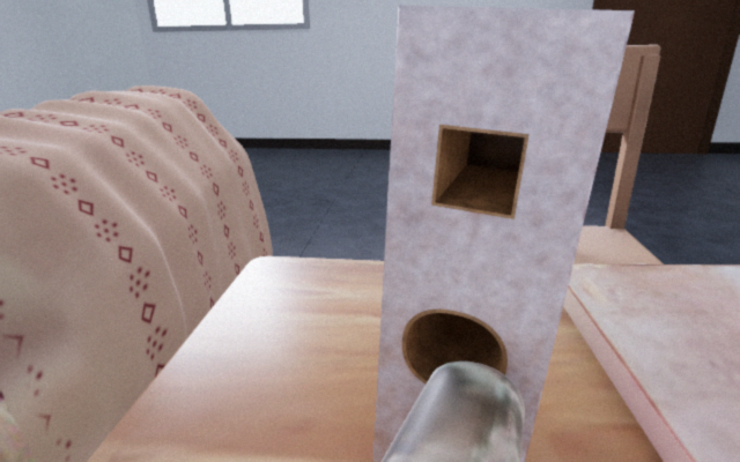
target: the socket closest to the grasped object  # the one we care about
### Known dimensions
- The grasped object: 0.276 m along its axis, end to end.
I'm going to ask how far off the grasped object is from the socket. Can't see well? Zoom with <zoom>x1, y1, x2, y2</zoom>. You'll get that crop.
<zoom>350, 172, 640, 462</zoom>
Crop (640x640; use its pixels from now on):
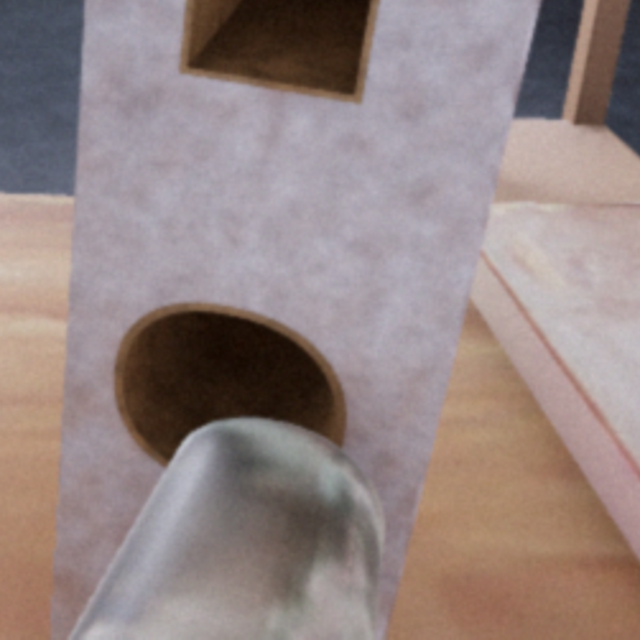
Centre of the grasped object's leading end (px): [278, 494]
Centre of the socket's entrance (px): [225, 402]

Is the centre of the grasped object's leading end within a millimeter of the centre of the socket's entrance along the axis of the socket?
No
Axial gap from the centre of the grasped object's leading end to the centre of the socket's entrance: 15.8 mm
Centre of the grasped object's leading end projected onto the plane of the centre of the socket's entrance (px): [301, 407]
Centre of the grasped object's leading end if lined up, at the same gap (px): [192, 486]

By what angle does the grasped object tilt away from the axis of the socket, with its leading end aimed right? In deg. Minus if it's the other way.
+2

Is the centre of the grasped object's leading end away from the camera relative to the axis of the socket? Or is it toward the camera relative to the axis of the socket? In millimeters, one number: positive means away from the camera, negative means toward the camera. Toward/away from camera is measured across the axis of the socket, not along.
-3.5

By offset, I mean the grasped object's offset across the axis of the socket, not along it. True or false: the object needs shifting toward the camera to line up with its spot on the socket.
False
